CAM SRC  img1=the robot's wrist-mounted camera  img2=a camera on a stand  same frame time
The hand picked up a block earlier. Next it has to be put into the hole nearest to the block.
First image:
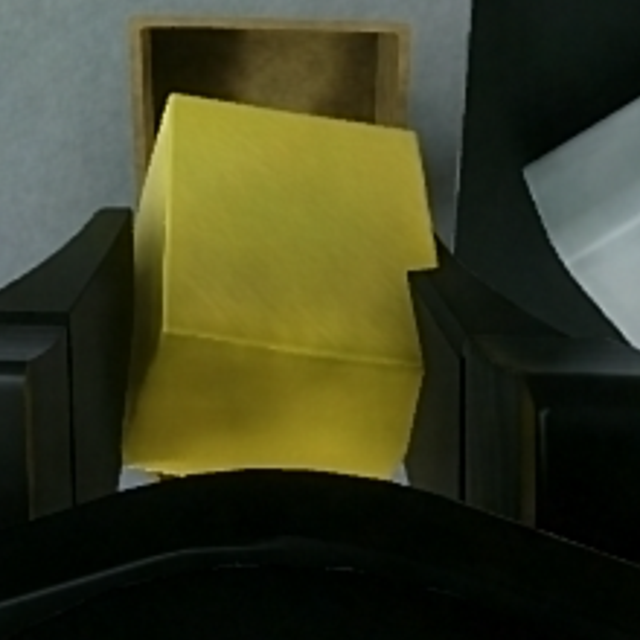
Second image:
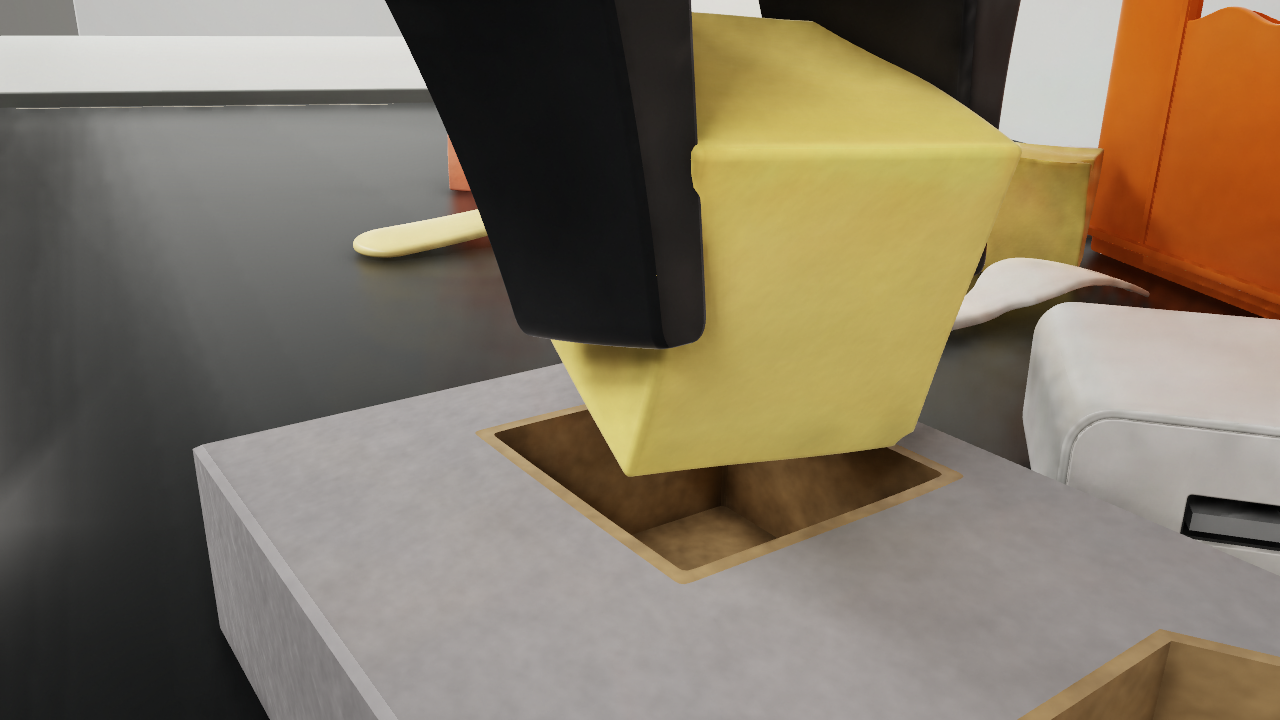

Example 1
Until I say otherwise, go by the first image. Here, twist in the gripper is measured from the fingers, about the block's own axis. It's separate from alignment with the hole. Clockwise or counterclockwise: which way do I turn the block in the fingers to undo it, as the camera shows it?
counterclockwise
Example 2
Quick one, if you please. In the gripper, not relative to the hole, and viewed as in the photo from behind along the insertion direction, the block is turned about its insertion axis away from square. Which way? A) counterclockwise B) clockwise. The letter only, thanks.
B
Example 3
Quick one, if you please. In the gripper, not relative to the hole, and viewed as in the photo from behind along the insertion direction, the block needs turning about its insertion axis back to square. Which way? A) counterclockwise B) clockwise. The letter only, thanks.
A
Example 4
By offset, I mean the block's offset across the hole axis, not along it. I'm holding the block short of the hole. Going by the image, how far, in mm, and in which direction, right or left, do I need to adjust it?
0.9 mm, right
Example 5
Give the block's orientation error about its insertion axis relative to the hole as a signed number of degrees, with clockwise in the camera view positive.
12°
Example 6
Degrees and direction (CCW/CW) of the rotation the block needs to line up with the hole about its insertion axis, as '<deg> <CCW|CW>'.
12 CCW
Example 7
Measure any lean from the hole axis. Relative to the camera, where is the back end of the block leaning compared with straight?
Away from the camera
